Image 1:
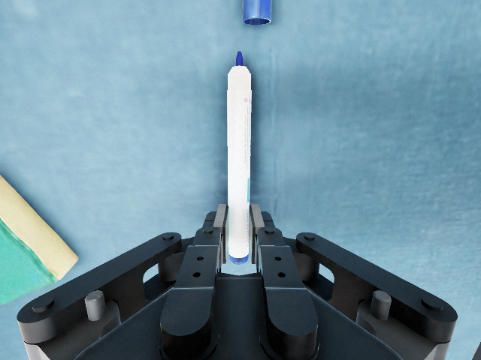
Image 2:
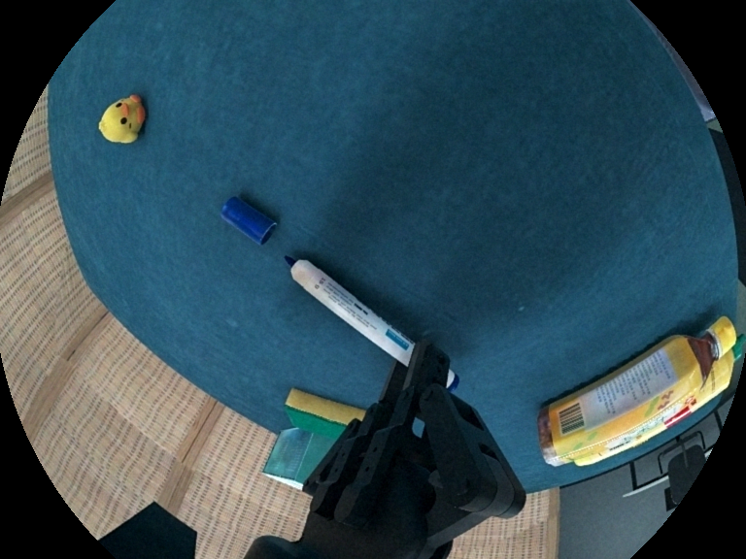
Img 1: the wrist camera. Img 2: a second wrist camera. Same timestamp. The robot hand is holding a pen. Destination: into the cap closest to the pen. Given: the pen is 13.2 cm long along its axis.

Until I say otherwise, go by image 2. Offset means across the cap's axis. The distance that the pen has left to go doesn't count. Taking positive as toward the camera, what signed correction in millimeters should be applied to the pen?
+8 mm
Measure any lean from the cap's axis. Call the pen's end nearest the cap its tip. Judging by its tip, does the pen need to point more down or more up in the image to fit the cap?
down
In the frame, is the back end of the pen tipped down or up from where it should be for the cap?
down
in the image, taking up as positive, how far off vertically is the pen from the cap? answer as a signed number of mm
-5 mm
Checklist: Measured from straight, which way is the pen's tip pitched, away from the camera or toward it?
The tip is pitched 5.1° away from the camera.
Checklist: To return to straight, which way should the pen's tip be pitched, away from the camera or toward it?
The tip should be pitched 5.1° toward the camera.
